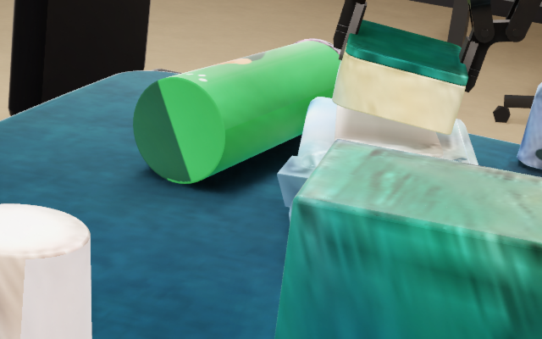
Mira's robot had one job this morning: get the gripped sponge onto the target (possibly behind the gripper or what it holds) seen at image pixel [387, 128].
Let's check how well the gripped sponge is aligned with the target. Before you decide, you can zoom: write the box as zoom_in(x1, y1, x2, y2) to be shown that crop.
zoom_in(260, 0, 480, 220)
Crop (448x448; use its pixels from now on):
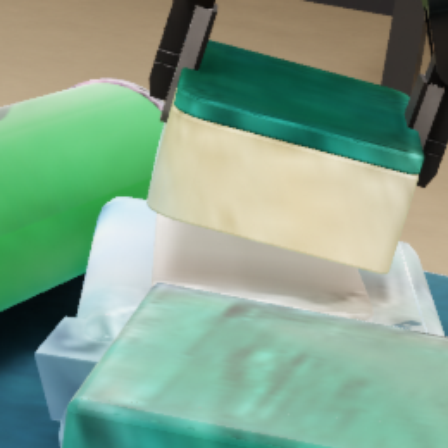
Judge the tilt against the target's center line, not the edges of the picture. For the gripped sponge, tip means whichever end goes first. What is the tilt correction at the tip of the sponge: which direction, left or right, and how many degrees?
Right, 7°
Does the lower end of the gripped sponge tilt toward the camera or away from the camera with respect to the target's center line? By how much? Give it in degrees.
toward, 1 degree
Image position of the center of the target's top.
(260, 260)
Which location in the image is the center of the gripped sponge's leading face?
(268, 204)
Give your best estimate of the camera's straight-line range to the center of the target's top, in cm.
78.2 cm
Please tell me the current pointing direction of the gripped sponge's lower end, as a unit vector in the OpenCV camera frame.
[-0.25, 0.92, 0.30]
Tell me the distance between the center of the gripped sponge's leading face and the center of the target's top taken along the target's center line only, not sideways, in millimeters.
18 mm
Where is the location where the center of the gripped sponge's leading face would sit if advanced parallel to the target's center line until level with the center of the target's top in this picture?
(259, 260)
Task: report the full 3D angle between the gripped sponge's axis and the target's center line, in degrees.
7 degrees
